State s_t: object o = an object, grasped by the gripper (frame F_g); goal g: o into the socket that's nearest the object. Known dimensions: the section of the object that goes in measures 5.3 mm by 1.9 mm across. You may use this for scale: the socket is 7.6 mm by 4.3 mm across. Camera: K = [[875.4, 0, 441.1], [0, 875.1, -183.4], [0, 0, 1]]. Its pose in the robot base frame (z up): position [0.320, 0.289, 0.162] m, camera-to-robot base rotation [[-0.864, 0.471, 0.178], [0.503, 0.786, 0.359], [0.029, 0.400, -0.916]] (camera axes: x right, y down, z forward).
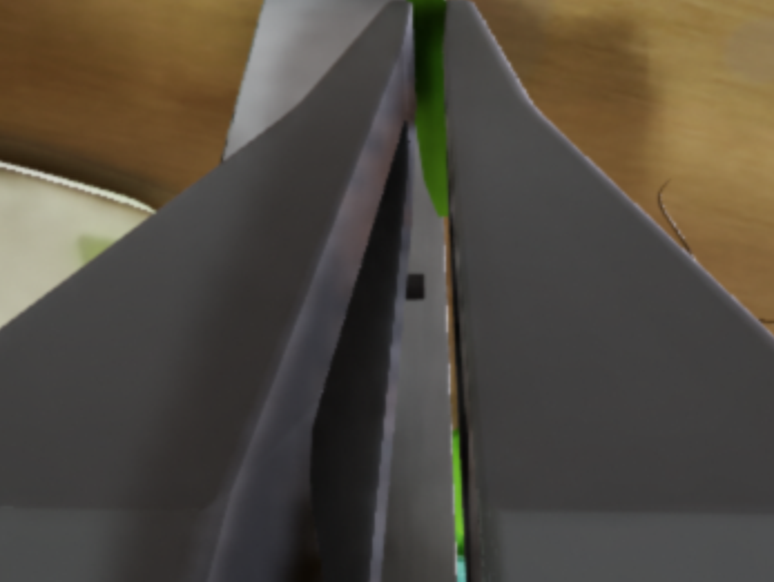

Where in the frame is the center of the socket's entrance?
(398, 287)

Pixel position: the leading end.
(446, 211)

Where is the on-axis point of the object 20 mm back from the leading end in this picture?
(433, 102)

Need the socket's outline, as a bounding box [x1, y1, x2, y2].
[371, 273, 424, 301]

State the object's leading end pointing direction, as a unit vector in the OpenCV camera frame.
[0.09, 0.91, 0.41]

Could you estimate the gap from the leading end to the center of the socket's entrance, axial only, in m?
0.0124

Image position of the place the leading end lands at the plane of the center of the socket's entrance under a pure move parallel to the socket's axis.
(445, 273)

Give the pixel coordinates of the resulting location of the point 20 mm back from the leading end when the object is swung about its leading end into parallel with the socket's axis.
(446, 100)

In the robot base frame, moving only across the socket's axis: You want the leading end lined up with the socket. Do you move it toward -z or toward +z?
+z

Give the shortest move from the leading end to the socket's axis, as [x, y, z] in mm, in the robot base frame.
[6.0, -3.5, 2.1]

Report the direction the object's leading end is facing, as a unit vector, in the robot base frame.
[0.43, 0.90, -0.01]

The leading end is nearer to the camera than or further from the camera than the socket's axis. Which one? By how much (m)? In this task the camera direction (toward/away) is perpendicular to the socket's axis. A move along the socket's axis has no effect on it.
0.0021 m further

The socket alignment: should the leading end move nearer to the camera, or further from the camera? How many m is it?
0.0021 m nearer

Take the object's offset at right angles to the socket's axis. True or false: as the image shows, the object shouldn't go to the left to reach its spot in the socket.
False

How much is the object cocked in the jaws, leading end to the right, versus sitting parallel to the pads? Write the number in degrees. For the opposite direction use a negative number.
+3.5

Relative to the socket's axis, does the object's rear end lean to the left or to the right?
left

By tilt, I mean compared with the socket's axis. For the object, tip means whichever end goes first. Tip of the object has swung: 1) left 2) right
2

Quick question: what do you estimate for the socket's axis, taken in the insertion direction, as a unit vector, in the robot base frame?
[0.51, 0.86, 0.00]

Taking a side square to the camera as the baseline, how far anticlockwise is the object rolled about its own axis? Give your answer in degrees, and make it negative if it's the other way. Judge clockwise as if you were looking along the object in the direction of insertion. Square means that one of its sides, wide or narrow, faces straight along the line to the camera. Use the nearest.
-4.7

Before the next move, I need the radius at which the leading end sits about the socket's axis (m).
0.0072
